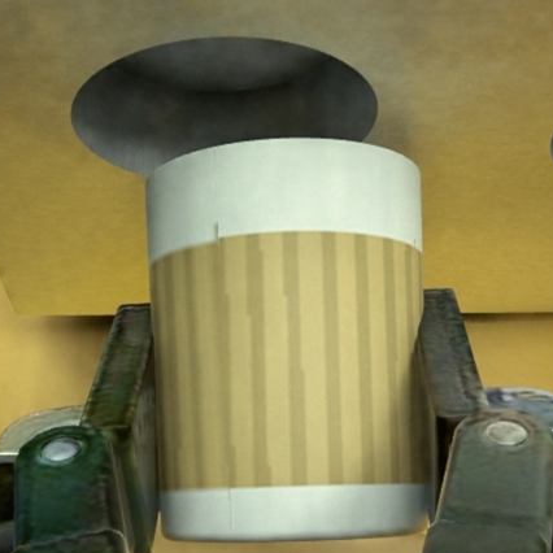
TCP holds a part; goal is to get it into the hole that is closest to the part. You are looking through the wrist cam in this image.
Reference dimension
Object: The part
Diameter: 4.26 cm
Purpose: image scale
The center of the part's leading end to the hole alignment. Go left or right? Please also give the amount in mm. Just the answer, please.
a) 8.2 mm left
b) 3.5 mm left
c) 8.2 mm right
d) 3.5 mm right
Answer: a
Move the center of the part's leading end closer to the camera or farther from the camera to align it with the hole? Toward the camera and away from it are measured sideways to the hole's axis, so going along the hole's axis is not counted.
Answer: Closer
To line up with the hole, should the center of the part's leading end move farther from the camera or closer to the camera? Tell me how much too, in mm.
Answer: Closer, 13.6 mm
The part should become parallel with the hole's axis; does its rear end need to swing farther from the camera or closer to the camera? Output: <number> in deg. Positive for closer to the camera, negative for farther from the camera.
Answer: +7
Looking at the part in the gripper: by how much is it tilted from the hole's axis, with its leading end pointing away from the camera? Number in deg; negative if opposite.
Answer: -7
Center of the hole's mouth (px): (224, 121)
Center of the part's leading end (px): (281, 185)
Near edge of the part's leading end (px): (284, 138)
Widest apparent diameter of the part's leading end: 274 px
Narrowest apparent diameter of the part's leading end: 84 px
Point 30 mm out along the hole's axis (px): (230, 319)
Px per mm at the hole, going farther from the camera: 3.3
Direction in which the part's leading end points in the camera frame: [-0.03, -0.99, 0.14]
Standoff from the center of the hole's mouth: 4.3 mm
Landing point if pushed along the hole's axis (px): (280, 160)
